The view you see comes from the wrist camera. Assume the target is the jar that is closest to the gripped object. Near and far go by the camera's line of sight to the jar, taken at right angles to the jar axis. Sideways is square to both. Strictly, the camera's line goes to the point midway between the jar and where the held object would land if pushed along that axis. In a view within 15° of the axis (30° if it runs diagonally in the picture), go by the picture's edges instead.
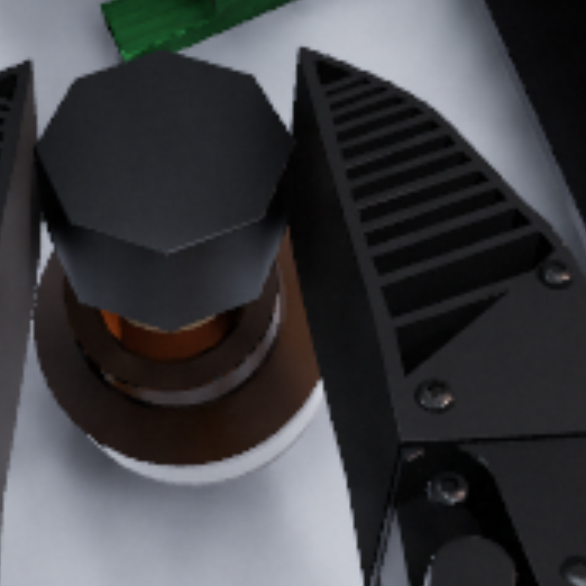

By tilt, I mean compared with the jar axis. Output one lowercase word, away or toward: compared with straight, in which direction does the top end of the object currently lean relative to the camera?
away
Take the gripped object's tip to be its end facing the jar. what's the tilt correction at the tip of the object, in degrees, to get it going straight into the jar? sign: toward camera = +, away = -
-14.5°
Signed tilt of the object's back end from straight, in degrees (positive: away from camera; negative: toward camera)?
+14.5°
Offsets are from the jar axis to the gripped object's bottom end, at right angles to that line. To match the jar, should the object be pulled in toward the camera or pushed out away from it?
Pushed out
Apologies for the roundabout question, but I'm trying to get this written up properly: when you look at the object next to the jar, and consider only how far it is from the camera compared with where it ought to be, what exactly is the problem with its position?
It's too close to the camera
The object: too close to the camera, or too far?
Too close
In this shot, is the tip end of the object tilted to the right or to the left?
It's tilted to the left.
